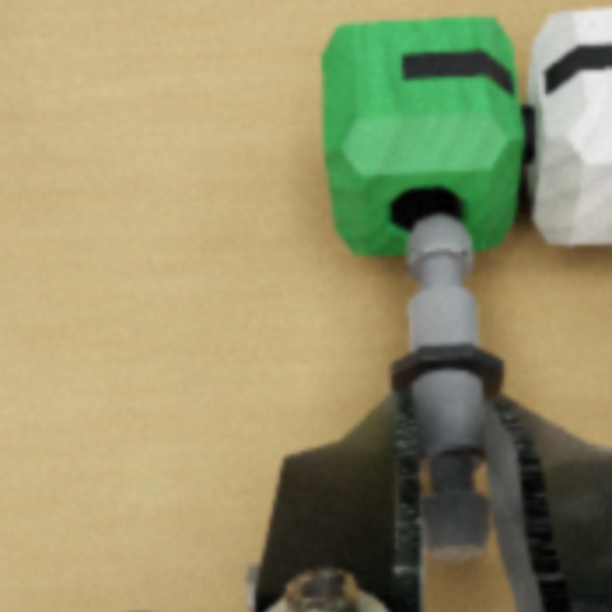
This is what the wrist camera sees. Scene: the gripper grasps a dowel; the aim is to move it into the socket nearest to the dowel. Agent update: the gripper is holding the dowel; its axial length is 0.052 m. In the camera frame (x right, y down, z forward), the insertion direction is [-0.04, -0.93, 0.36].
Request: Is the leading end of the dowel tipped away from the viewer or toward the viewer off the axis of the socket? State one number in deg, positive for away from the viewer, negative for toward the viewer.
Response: 1
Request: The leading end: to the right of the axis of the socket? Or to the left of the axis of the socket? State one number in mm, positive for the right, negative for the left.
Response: 1.7
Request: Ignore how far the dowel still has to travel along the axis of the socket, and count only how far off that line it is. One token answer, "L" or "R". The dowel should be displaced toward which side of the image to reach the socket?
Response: L
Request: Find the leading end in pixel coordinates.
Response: [438, 229]
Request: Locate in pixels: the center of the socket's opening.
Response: [425, 213]
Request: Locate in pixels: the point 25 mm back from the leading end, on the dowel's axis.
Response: [446, 373]
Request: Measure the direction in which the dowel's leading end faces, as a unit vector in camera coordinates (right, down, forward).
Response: [-0.03, -0.93, 0.38]
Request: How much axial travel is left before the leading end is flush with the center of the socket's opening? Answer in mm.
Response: 1.3 mm
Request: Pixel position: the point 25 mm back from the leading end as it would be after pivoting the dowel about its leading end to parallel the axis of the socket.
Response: [447, 374]
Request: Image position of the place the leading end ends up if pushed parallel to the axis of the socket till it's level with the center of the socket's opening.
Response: [437, 222]
